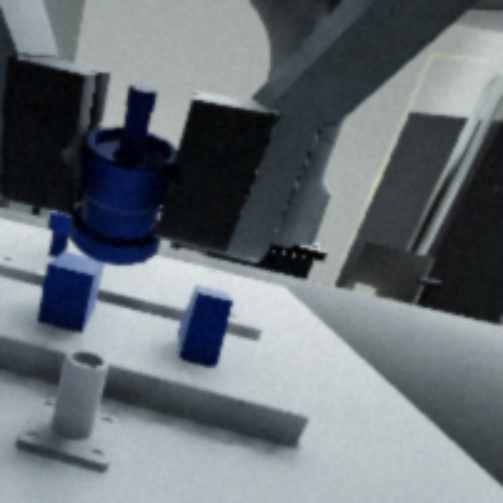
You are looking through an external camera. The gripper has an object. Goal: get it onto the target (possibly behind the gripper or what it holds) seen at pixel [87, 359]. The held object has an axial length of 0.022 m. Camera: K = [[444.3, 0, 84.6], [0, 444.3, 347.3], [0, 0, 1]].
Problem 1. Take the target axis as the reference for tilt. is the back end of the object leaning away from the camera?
no
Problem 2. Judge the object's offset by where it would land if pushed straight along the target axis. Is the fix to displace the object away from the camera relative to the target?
Yes
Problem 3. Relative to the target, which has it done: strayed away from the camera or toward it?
toward
